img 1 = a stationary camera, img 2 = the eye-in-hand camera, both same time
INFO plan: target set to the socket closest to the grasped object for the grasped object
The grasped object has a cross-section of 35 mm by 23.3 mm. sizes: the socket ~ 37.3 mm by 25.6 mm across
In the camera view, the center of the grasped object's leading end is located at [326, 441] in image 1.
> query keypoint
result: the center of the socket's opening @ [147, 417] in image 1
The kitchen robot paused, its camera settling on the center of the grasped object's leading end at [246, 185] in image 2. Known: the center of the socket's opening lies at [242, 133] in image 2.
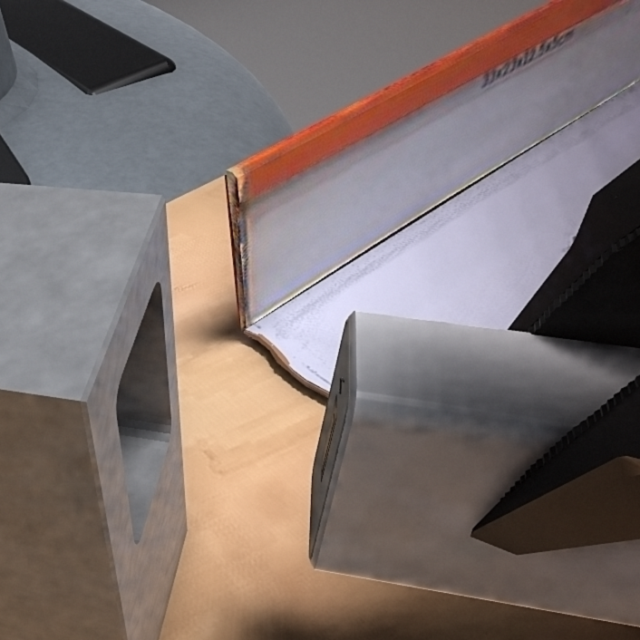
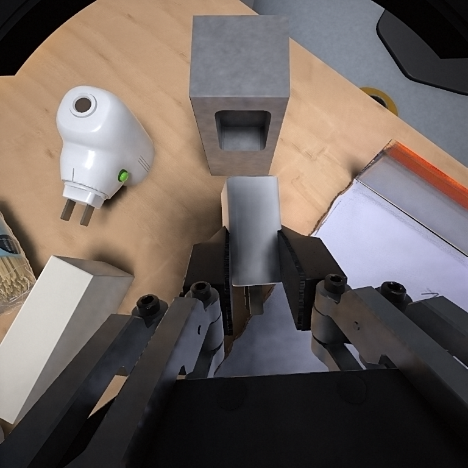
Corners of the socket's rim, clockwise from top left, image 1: [160, 270], [172, 433], [136, 554], [113, 396]
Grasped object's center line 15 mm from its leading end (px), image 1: [432, 457]
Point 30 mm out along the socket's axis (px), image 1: [350, 447]
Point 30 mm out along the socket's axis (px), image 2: [241, 190]
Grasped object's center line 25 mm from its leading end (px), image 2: [249, 235]
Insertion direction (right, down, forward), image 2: [0.02, -0.99, 0.17]
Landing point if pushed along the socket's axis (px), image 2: [247, 135]
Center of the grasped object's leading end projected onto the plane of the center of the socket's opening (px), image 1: [152, 415]

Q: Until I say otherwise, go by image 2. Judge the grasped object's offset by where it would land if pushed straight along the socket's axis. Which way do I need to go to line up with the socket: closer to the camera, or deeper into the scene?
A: Closer to the camera.

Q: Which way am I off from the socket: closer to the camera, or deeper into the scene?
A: Deeper into the scene.

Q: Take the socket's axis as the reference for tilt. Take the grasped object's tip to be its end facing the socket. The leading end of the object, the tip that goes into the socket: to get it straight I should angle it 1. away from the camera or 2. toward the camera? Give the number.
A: 1

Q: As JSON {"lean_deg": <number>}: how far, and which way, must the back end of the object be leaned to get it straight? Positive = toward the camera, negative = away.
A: {"lean_deg": 5.4}

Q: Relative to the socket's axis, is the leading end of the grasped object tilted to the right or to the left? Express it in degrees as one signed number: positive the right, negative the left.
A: -4.1

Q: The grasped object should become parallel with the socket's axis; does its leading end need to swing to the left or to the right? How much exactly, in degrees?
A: 4.1° right

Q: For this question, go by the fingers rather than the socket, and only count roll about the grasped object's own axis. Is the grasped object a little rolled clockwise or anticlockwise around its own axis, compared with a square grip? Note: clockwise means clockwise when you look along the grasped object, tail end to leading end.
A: Clockwise

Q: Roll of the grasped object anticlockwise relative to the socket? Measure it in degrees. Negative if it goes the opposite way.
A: -8.5

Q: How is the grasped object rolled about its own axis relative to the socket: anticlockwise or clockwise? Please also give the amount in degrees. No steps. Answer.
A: 8.5° clockwise

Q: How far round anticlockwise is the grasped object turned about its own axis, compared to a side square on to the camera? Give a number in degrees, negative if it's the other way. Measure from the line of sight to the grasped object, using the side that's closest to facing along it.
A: -10.9
